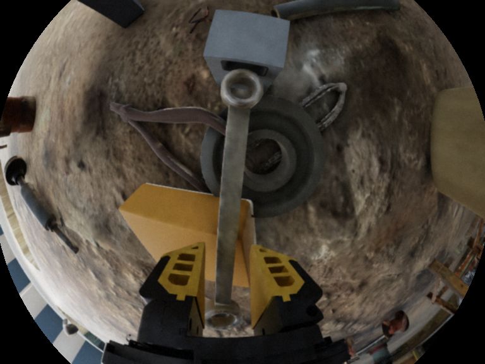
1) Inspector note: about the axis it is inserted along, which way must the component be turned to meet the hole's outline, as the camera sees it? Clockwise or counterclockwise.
counterclockwise
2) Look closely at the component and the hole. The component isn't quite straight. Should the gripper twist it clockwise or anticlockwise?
anticlockwise
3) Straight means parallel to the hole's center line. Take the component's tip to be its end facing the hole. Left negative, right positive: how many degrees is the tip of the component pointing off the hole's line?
-4.1°
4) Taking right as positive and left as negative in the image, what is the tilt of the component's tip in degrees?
-4.1°
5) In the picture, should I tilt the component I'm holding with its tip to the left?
No
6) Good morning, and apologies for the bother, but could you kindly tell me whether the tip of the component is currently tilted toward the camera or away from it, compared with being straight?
Away
